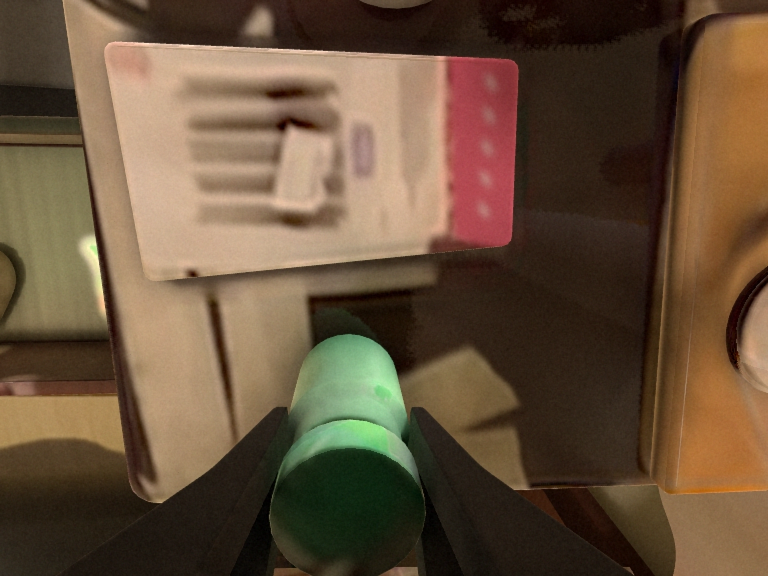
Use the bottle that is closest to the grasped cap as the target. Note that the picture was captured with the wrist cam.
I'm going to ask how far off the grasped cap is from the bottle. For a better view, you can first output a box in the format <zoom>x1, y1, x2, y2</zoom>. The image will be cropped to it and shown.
<zoom>280, 350, 470, 540</zoom>
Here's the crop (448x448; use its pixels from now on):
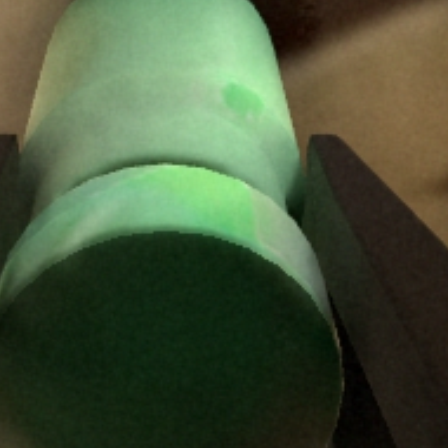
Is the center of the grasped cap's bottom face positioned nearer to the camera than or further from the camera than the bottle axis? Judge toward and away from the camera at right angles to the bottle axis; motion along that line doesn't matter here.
further
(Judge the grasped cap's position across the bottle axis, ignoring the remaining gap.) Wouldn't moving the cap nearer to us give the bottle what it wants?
Yes
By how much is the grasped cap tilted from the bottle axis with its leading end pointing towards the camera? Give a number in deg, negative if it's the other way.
-0.4
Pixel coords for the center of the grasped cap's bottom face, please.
(161, 312)
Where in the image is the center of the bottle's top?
(159, 278)
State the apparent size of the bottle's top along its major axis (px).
276 px
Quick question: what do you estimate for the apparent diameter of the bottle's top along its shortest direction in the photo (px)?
241 px
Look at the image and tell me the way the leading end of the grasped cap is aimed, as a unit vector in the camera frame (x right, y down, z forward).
[-0.07, -0.22, 0.97]
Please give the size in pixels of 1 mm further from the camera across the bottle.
9.8
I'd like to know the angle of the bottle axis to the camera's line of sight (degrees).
33.7°
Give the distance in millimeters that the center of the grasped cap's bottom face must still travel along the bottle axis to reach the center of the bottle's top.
1.9 mm
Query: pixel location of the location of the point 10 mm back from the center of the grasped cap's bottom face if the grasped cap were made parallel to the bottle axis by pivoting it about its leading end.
(161, 389)
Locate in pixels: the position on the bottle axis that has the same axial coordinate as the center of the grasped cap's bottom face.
(159, 291)
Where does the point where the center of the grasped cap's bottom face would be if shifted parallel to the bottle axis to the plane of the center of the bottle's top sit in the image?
(161, 299)
